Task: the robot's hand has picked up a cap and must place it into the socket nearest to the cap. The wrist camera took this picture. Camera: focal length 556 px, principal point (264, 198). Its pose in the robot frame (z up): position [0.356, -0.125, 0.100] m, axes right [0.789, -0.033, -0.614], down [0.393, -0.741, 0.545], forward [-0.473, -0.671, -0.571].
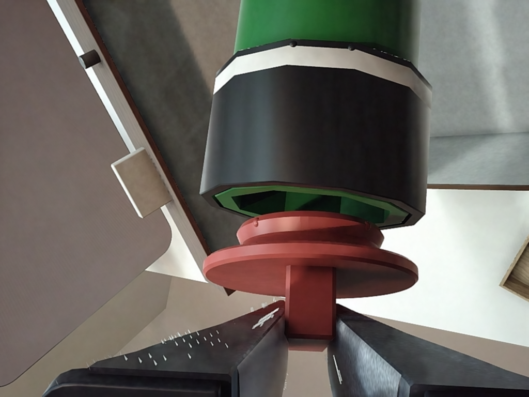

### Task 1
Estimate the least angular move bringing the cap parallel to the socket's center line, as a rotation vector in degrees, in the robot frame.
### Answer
[5, -4, -6]
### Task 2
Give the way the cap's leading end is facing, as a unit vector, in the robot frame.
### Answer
[-0.49, 0.48, -0.73]
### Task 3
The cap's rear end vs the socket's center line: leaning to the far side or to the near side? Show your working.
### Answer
If it were straight, the cap would be seen about 81° from end-on
It's seen about 74° from end-on
Its rear end leans 81 - 74 = 7° to the near side, so its leading end points to the far side
So: near side
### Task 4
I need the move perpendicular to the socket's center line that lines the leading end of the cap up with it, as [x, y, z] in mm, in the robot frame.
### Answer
[0.3, 2.0, 1.5]
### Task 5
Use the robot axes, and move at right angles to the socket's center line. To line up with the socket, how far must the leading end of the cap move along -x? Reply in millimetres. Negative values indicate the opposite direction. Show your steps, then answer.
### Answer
Move right ≈ -0.6 mm, along [0.86, -0.05, -0.51]
Move to the far side ≈ -2.5 mm, along [-0.33, -0.81, -0.48]
x: -0.6 × 0.86 + -2.5 × -0.33 = 0.3 mm
So: -0.3
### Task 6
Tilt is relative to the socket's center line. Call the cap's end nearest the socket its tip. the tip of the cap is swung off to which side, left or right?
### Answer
left
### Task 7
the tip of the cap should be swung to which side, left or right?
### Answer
right
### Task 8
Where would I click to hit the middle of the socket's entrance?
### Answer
(309, 210)
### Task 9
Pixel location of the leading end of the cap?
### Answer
(309, 232)
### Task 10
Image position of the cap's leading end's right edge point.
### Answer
(384, 234)
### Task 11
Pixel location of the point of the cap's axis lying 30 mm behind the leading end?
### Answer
(307, 341)
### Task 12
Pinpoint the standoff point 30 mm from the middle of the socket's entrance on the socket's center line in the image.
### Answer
(299, 319)
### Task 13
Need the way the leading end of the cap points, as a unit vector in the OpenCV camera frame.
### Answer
[0.05, -0.94, 0.33]
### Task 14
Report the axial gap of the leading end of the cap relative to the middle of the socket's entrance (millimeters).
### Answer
5.8 mm
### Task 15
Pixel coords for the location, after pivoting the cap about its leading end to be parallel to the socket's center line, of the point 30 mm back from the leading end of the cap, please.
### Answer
(299, 341)
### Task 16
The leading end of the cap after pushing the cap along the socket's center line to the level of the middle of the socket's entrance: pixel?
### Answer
(311, 212)
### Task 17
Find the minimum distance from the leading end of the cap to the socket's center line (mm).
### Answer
2.5 mm
